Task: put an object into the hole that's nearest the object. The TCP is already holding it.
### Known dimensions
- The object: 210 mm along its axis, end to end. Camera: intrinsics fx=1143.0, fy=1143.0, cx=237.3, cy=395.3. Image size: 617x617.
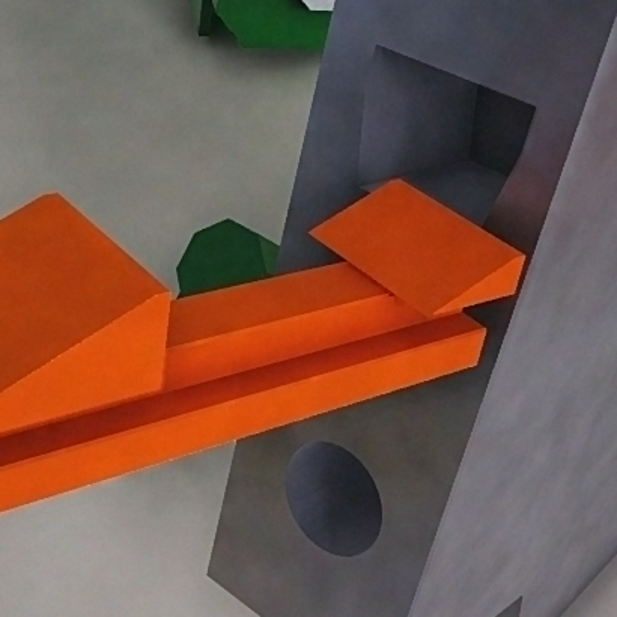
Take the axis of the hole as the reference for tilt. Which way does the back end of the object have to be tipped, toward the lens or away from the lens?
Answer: Toward the lens
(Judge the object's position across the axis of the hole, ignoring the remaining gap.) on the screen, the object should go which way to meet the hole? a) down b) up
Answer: b
